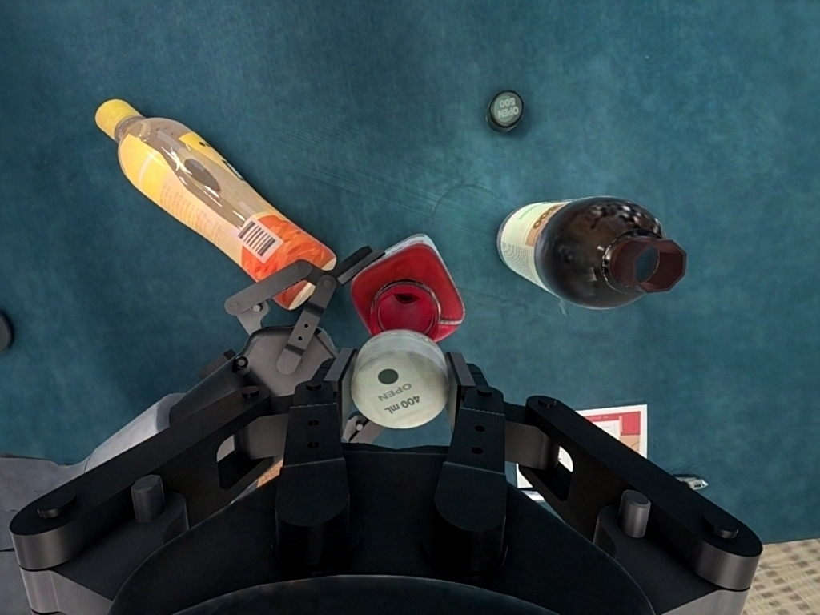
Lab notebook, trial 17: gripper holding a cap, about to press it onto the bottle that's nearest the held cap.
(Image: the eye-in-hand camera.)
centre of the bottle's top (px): (404, 324)
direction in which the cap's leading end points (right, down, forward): [0.01, -0.44, 0.90]
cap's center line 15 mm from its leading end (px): (400, 389)

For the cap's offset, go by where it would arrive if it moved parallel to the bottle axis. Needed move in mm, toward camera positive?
14 mm
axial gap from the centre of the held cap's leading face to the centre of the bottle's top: 20 mm
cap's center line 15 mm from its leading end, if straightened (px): (399, 382)
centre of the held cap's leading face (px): (401, 367)
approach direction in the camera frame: [0.03, -0.24, 0.97]

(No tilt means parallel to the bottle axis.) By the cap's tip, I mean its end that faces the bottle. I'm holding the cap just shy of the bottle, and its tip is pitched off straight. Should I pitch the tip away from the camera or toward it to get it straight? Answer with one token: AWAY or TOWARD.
AWAY

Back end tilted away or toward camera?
away
